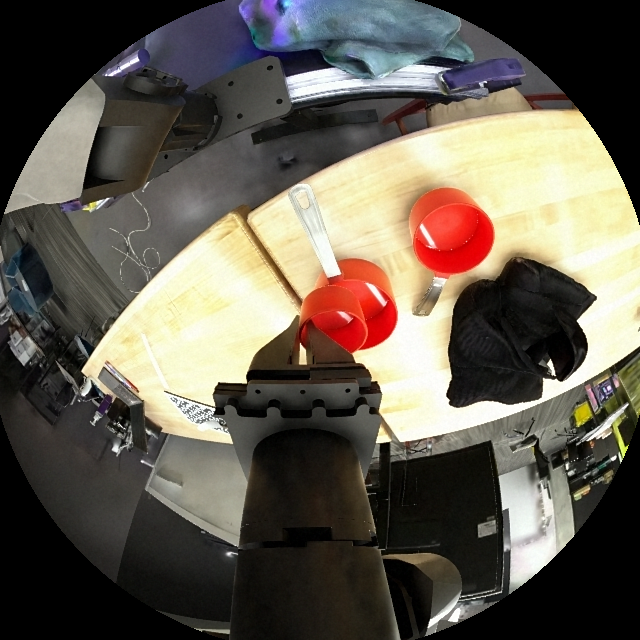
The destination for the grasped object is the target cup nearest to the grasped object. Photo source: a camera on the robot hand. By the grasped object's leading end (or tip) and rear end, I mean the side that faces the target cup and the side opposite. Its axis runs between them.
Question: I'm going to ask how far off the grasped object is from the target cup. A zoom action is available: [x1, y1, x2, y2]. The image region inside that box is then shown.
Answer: [200, 180, 430, 410]
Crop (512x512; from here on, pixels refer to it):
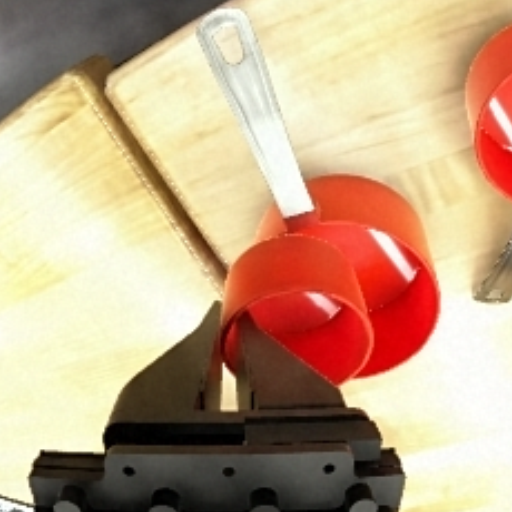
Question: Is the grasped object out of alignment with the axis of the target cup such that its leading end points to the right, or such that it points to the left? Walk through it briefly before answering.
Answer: Leading end at (290, 286)
30 mm back along its center line: (296, 339)
If it were straight, that would be at (281, 338)
The difference has a component of 14.2 px to the right
At about 2.88 px/mm, that's 14.2 / 2.88 = 4.9 mm
Its rear end leans asin(4.9 / 30) = 9° that way, so its leading end points to the left
=> left
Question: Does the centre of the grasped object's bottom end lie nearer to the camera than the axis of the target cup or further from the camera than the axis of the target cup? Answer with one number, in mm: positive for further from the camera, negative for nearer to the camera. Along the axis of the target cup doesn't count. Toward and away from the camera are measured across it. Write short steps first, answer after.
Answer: Leading end at (290, 286), target cup at (339, 310)
Gap along the axis ≈ 9.1 mm
Pushed straight in, it lands at (292, 272)
Its miss has a component of 33.4 px nearer to the camera
Scale that way ≈ 1.9 px/mm
Offset = 33.4 / 1.9 = 17.6 mm
=> -17.6
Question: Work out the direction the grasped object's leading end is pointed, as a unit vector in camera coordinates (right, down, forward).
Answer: [-0.03, -0.65, 0.76]
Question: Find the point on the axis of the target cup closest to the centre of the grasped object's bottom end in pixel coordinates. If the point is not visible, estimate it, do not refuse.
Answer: (338, 324)
